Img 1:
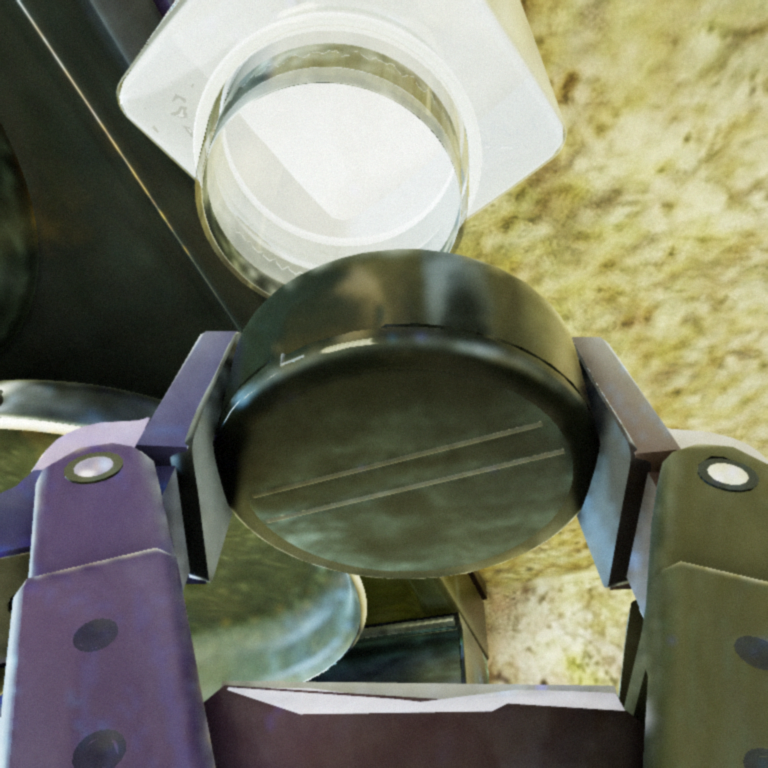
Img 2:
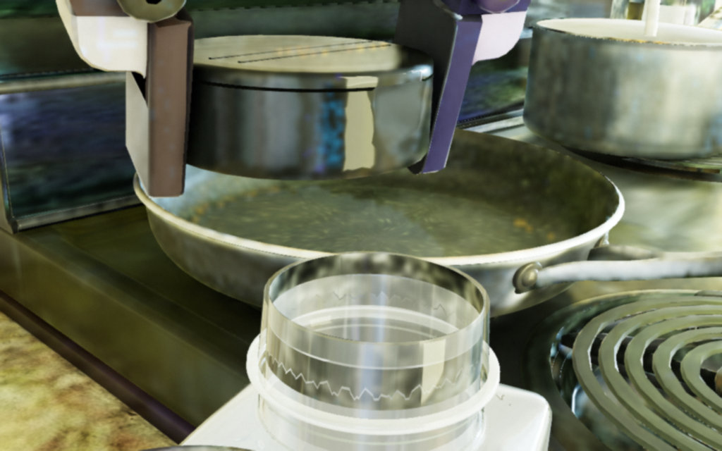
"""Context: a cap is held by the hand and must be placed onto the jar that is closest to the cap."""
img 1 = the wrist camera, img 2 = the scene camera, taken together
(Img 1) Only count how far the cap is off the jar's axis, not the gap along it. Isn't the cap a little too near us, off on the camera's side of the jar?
No
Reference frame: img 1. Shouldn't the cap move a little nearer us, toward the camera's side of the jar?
Yes
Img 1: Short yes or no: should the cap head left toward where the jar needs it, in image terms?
Yes
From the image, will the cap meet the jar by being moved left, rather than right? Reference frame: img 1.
Yes
